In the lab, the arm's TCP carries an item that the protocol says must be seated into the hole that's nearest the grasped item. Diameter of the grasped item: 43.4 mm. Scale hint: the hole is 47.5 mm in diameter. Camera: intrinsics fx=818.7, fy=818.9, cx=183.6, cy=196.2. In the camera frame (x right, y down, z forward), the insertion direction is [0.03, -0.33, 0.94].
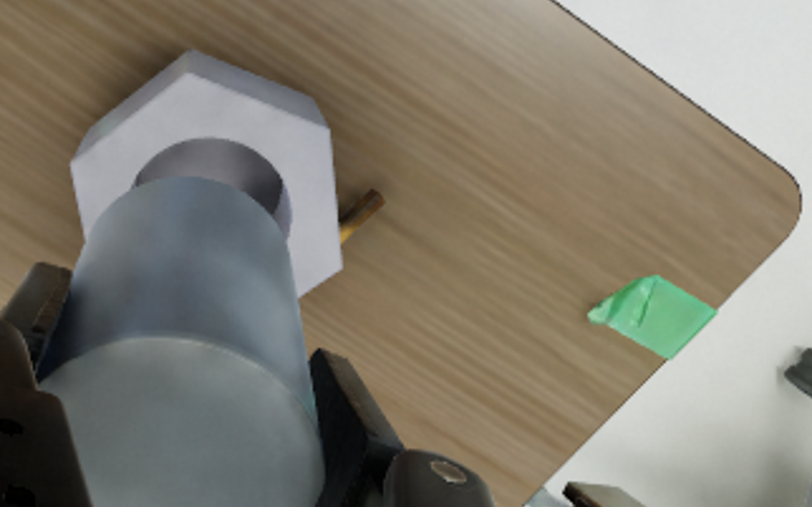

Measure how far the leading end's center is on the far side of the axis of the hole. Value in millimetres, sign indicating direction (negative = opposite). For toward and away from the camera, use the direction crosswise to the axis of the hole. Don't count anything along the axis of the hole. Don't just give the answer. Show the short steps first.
Leading end at (186, 274), hole at (208, 217)
Gap along the axis ≈ 64.8 mm
Pushed straight in, it lands at (193, 178)
Its miss has a component of 39.1 px toward the camera
Scale that way ≈ 3.33 px/mm
Offset = 39.1 / 3.33 = 11.7 mm
Answer: -11.7
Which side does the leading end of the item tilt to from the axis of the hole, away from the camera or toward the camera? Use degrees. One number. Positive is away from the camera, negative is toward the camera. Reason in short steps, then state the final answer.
If it were straight, the item would be seen about 25° from end-on
It's seen about 26° from end-on
Its tail end leans 26 - 25 = 1° away from the camera, so its leading end points toward the camera
Answer: -1
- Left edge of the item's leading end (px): (81, 269)
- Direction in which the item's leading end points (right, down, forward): [0.05, -0.35, 0.93]
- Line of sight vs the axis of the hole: 21 degrees
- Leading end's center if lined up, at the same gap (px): (207, 326)
